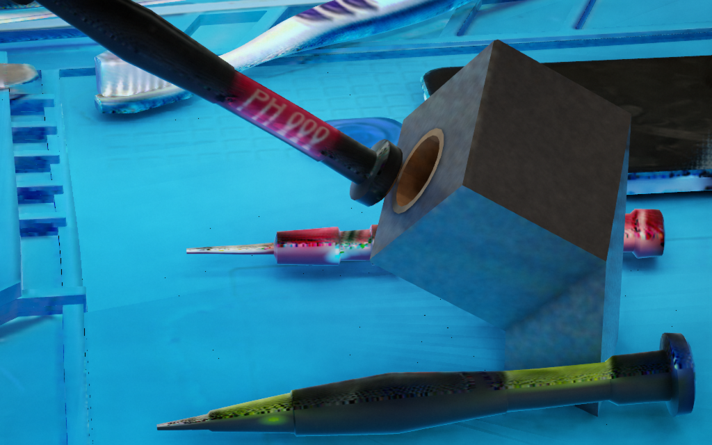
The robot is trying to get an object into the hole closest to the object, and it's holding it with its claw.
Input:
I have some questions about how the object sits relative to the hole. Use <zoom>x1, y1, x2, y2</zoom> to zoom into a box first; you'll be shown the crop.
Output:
<zoom>160, 0, 530, 370</zoom>
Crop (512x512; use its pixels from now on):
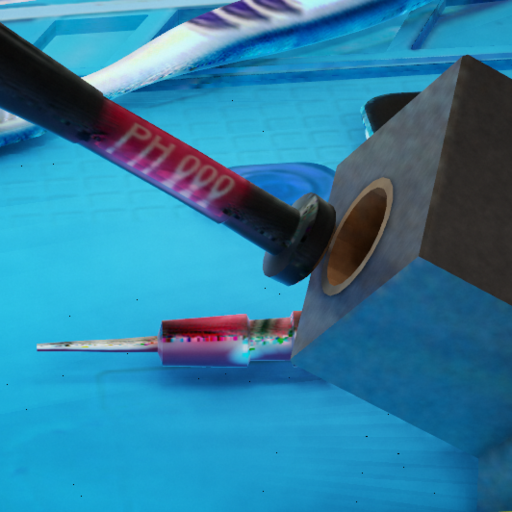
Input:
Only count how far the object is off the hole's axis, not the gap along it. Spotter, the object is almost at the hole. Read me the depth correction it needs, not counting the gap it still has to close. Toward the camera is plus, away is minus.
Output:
+7.2 mm
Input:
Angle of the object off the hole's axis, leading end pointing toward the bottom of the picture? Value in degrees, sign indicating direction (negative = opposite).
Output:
+2.7
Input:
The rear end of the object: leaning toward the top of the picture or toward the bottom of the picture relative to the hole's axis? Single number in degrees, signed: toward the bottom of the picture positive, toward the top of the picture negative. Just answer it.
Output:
-2.7
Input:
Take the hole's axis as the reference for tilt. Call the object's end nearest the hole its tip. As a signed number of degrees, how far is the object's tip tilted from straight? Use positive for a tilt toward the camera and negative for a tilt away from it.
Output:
-2.0°
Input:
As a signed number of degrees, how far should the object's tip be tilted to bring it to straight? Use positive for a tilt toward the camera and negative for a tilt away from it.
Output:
+2.0°
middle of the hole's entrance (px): (356, 236)
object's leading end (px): (312, 247)
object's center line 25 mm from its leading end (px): (179, 169)
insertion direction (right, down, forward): [0.84, 0.44, 0.32]
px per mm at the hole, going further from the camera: 2.2
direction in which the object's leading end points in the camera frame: [0.81, 0.47, 0.35]
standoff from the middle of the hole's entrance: 2.9 mm
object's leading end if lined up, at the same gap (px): (340, 227)
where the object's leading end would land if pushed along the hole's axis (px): (328, 256)
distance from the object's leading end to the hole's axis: 8.6 mm
